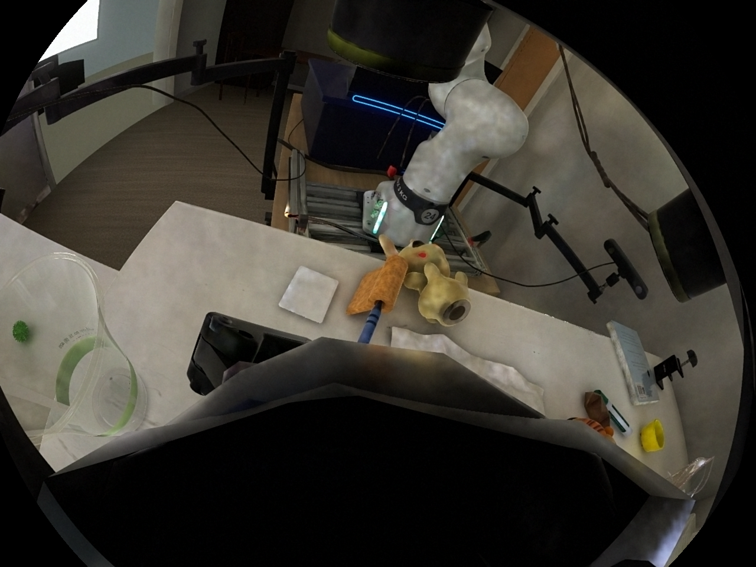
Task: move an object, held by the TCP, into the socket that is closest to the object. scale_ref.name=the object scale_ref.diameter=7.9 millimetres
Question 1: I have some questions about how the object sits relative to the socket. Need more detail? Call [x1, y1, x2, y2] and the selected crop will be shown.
[330, 250, 430, 350]
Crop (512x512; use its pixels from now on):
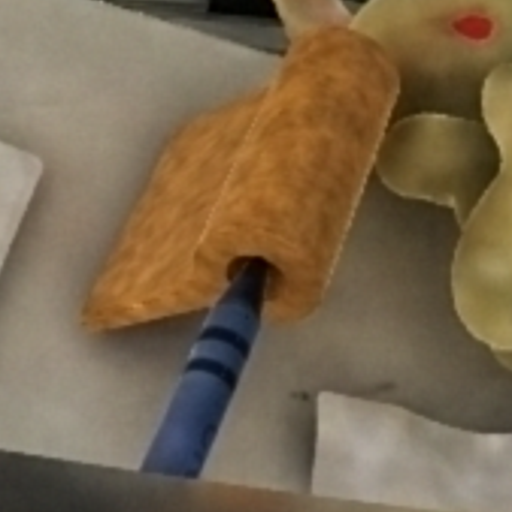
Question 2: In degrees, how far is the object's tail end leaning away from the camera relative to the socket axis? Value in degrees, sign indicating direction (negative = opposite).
0
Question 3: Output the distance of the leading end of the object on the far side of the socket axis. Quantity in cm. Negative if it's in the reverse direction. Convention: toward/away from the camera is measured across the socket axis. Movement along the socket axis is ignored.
-0.67
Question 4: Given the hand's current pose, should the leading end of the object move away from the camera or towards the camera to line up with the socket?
Away
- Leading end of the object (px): [260, 261]
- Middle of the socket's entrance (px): [256, 278]
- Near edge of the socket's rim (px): [264, 259]
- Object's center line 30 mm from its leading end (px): [195, 412]
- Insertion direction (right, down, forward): [0.30, -0.67, 0.68]
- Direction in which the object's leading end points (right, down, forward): [0.31, -0.66, 0.68]
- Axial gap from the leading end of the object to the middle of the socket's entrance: 0.22 cm
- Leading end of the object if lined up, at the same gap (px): [252, 288]
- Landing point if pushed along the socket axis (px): [264, 251]
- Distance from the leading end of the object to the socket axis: 0.67 cm
